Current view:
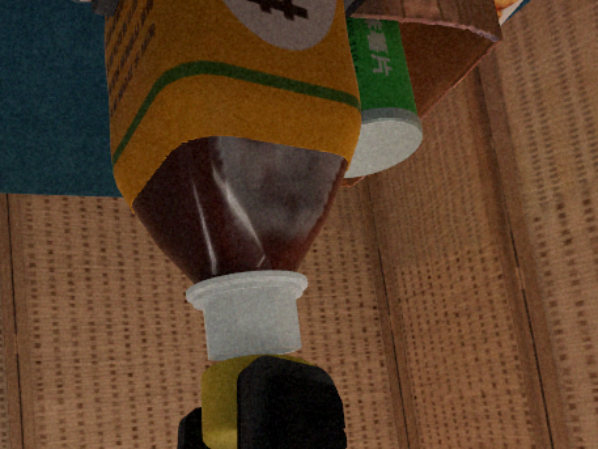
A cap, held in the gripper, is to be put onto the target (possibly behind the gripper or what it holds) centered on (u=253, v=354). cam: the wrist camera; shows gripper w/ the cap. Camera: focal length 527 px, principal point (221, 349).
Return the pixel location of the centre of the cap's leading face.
(259, 377)
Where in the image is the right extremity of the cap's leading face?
(318, 373)
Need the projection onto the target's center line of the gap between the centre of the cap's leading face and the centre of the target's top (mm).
6 mm
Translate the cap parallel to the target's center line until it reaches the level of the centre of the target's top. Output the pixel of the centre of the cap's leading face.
(256, 353)
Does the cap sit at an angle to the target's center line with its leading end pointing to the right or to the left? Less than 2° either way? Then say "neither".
Right
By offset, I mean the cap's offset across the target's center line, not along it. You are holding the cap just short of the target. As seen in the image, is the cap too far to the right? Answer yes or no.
Yes
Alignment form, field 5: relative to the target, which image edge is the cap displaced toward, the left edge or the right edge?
Right edge
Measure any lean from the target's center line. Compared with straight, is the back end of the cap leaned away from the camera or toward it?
Toward the camera
